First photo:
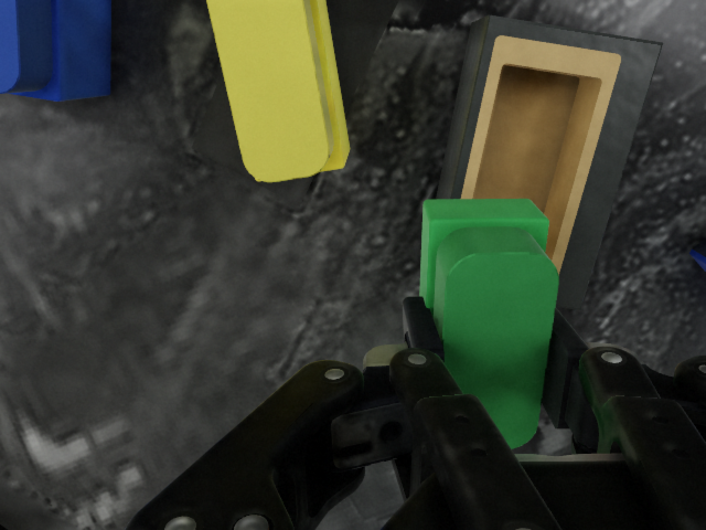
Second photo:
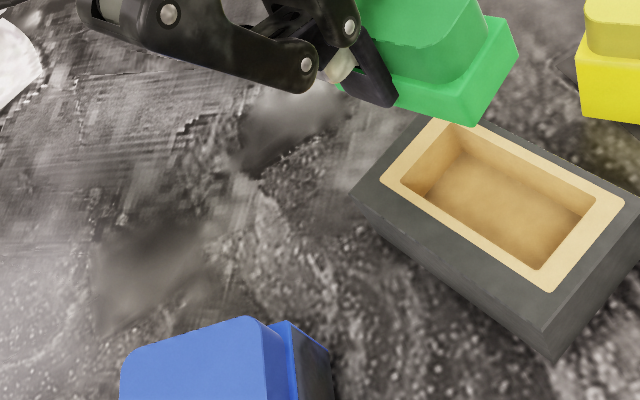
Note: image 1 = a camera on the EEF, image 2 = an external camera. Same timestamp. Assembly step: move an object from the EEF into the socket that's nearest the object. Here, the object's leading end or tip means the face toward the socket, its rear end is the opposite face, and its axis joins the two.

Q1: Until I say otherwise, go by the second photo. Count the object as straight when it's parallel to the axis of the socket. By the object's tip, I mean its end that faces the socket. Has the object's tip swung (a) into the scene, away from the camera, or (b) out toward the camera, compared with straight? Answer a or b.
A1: b
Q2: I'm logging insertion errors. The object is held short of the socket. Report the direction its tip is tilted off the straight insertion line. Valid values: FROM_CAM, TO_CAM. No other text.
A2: TO_CAM
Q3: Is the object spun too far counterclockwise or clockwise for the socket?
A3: Counterclockwise
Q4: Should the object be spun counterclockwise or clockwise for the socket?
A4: Clockwise
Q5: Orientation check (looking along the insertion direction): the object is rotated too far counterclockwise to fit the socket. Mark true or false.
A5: True
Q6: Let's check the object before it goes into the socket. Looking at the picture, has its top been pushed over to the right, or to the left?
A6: Left
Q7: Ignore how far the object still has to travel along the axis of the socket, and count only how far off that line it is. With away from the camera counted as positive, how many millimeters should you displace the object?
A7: -40 mm
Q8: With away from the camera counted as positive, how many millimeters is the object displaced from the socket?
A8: 40 mm
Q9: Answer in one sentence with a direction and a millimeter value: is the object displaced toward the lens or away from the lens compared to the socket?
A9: It is displaced 40 mm away from the lens.
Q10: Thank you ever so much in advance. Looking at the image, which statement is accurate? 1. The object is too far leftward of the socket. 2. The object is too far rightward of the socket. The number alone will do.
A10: 1
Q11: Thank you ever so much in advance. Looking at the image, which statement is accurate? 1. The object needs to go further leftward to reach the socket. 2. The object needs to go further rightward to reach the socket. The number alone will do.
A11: 2
